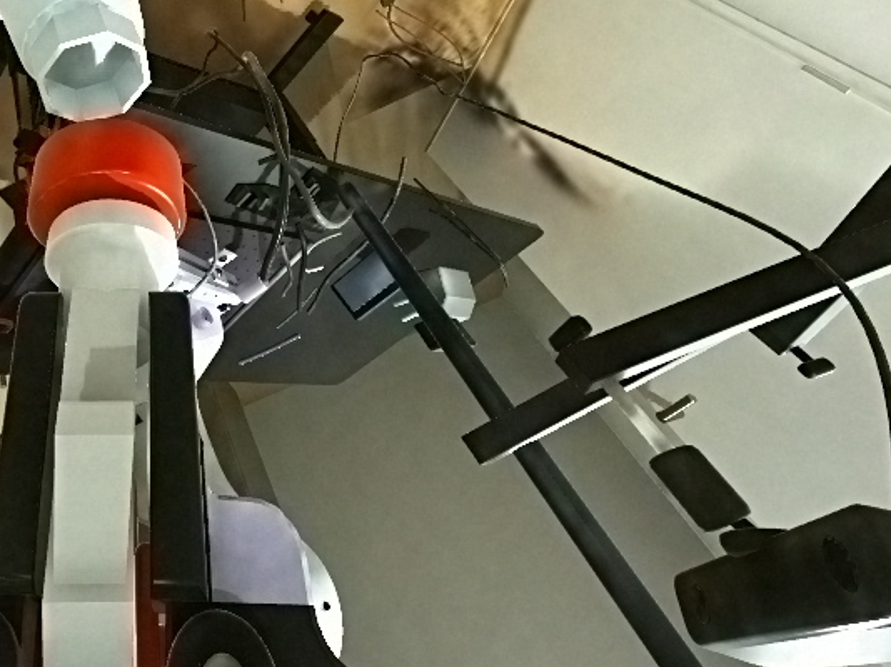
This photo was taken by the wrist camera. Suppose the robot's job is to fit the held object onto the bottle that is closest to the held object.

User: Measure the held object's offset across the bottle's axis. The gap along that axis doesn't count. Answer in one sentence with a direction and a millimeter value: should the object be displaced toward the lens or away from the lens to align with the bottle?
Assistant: It should be displaced 14 mm toward the lens.

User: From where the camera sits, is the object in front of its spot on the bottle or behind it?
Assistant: behind

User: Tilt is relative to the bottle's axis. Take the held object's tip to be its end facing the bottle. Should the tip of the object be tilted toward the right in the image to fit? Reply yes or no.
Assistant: no

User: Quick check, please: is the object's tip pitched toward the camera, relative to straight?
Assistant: No

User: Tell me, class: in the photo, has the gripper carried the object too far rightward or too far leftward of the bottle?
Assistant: It has carried it too far leftward.

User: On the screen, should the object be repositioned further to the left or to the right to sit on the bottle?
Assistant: It should be repositioned further to the right.

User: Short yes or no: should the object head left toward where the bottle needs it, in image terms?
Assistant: No
